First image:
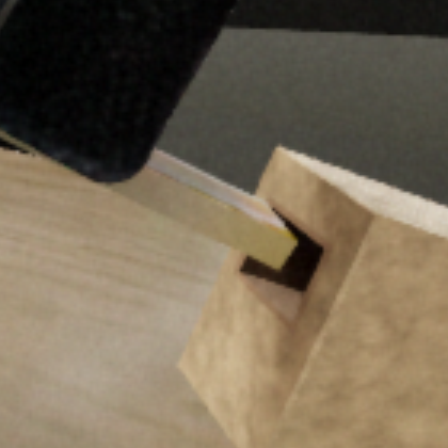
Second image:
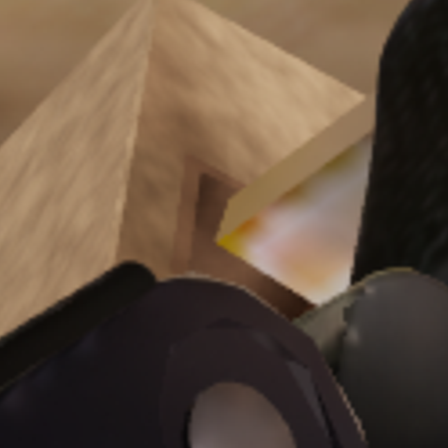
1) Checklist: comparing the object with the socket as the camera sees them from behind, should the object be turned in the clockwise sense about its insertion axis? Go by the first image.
No

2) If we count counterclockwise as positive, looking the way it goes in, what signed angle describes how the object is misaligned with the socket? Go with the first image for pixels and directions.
-8.7°

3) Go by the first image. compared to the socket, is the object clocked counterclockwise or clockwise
clockwise

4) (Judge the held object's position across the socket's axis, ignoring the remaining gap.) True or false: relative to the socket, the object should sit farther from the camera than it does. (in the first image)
True

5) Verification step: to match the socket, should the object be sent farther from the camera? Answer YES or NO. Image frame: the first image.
YES

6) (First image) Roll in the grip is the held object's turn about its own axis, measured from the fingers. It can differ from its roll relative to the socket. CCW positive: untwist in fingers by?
+7.6°

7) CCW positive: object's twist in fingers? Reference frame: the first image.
-7.6°

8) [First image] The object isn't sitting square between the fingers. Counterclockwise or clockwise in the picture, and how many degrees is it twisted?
Clockwise, 7.6°

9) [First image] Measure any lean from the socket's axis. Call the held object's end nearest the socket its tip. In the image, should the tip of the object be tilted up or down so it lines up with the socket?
up

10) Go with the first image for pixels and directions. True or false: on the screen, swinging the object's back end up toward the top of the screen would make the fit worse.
True

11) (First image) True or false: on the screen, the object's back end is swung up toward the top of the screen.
True

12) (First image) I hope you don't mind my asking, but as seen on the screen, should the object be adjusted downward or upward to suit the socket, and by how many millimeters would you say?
Downward, 3 mm
